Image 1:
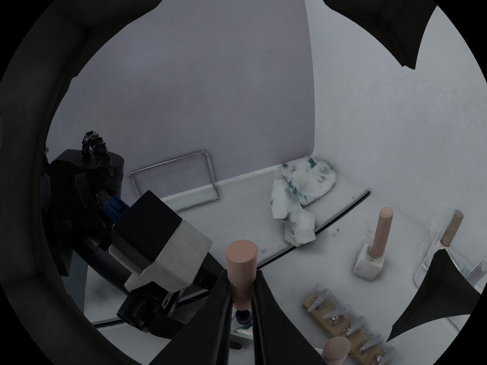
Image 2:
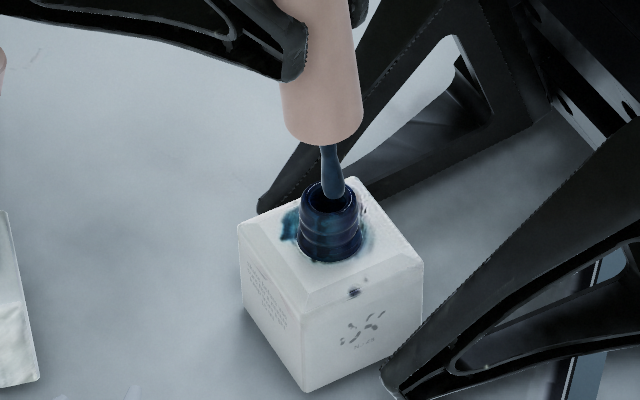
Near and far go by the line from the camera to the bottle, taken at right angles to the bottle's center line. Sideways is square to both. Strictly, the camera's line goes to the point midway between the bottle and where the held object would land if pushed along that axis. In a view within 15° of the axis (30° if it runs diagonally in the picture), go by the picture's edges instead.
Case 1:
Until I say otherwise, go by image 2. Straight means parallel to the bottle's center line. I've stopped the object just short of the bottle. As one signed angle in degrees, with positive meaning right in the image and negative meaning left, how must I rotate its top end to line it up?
4°

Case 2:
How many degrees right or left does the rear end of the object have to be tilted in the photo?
4° right.

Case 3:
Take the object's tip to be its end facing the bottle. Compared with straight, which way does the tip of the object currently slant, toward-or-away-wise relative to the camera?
Away from the camera

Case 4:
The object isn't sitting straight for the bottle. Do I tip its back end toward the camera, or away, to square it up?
Away

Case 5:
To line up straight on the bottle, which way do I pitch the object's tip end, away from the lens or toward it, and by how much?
Toward the lens, 5°

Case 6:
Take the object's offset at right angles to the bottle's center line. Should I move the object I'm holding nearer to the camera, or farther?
I should move it farther.

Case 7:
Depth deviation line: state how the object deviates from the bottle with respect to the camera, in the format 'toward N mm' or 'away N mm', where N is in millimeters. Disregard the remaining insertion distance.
toward 2 mm

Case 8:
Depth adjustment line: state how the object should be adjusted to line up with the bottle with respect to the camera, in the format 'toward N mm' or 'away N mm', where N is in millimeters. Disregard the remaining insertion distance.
away 2 mm

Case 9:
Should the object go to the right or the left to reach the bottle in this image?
The left
